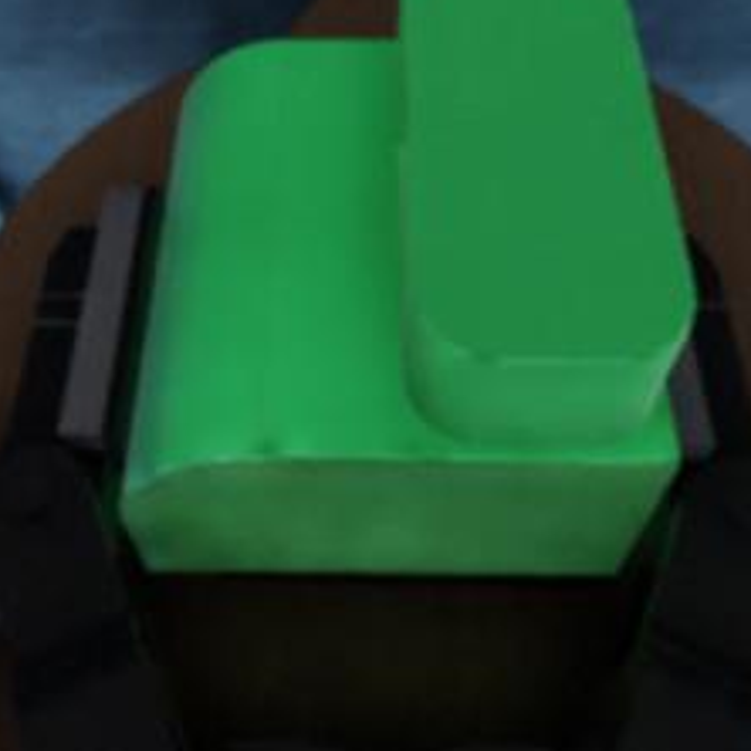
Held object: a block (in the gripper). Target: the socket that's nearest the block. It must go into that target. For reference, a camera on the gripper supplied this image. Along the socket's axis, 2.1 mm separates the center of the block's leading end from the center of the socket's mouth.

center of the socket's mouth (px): [414, 367]
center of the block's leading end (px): [378, 360]
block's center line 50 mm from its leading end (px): [383, 151]
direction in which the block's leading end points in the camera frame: [0.02, 0.65, 0.76]
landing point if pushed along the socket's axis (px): [378, 366]

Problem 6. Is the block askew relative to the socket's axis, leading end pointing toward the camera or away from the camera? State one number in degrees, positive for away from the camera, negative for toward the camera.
-1

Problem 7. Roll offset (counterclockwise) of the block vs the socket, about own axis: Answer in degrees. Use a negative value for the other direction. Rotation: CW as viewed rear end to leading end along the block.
1

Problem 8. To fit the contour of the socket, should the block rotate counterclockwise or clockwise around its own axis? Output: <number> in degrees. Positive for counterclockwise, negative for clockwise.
-1
